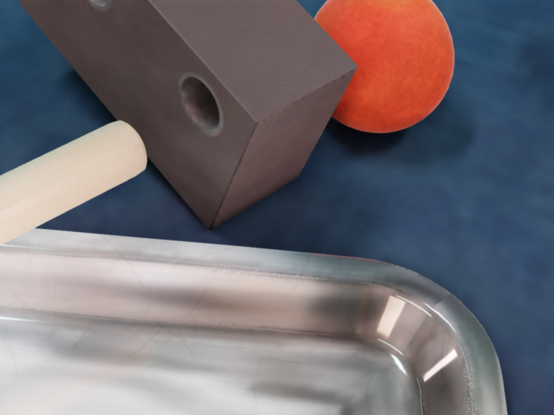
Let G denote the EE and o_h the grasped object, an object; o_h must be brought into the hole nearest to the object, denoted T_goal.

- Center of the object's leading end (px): [136, 142]
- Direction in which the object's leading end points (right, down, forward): [0.79, -0.45, 0.43]
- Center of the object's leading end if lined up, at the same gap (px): [136, 137]
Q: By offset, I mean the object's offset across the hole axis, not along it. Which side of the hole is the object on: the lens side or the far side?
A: the far side
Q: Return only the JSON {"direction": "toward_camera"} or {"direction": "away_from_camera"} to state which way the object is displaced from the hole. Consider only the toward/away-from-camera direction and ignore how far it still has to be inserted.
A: {"direction": "away_from_camera"}
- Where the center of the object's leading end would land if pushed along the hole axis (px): [200, 109]
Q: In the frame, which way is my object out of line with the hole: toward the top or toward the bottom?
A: bottom
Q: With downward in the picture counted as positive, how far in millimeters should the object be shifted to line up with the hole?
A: -1.4 mm
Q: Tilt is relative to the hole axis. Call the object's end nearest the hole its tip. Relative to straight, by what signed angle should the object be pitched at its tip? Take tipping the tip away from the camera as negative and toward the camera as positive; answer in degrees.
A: -6°
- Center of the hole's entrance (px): [200, 104]
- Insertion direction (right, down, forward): [0.72, -0.45, 0.52]
